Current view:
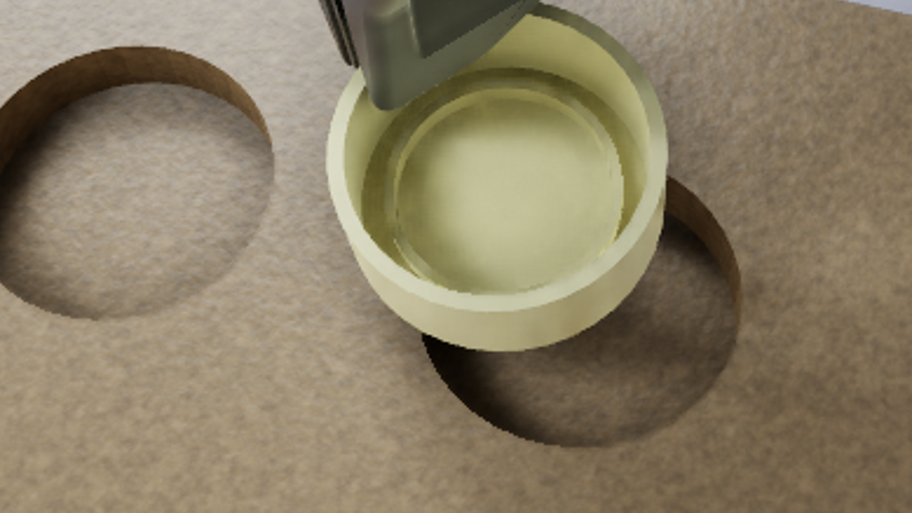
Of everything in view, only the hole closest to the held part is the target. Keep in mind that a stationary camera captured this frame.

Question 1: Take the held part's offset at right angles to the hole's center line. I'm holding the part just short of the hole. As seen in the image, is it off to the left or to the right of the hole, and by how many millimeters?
To the left, 7 mm
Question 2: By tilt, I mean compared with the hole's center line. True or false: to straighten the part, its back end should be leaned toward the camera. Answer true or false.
false
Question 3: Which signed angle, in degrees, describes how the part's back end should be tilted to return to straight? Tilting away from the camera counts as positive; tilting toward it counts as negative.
+5.8°
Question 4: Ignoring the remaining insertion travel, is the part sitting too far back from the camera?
Yes.
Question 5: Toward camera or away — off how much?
6 mm away from the camera.
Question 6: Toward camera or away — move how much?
6 mm toward the camera.
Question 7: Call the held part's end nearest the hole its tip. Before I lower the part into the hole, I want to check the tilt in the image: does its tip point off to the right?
Yes
